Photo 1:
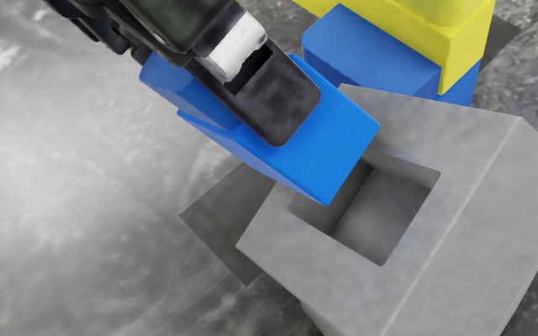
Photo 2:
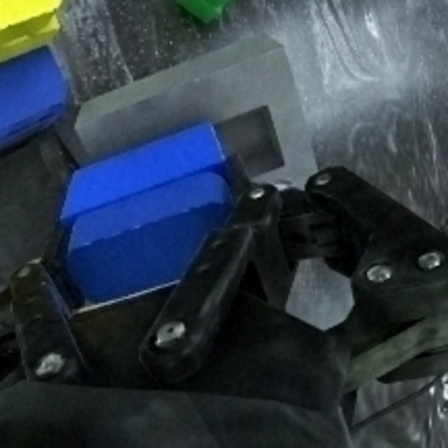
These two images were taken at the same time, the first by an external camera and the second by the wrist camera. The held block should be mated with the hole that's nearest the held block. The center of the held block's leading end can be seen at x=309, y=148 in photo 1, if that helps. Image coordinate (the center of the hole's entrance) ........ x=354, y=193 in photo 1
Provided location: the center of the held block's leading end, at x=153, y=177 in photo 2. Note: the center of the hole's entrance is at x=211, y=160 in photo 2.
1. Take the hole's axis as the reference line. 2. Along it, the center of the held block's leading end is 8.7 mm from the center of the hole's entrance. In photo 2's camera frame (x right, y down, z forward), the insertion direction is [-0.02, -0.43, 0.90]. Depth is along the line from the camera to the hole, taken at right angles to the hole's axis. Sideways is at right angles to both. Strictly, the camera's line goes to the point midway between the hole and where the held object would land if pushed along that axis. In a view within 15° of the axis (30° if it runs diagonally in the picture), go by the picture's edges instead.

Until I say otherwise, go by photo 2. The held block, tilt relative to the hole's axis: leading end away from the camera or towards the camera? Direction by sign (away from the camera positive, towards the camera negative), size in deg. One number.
+1
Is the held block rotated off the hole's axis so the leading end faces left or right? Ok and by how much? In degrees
Right, 1 deg
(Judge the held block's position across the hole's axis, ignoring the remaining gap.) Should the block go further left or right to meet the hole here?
right
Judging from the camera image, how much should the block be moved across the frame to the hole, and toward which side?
27 mm toward the right
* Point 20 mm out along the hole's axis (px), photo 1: x=311, y=162
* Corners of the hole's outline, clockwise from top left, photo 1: x=333, y=136, x=442, y=172, x=382, y=267, x=285, y=210
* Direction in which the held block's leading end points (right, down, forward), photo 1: [0.73, 0.52, 0.44]
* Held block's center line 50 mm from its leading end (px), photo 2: x=156, y=244
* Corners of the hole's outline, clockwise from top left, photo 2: x=132, y=155, x=267, y=104, x=285, y=165, x=158, y=212
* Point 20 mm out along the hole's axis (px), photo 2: x=218, y=181
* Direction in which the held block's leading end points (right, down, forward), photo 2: [0.00, -0.43, 0.90]
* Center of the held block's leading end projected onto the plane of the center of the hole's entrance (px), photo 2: x=152, y=168
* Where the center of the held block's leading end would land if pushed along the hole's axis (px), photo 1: x=326, y=161
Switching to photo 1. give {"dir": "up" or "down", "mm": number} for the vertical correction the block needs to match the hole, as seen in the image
{"dir": "down", "mm": 3}
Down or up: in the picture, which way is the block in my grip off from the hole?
up
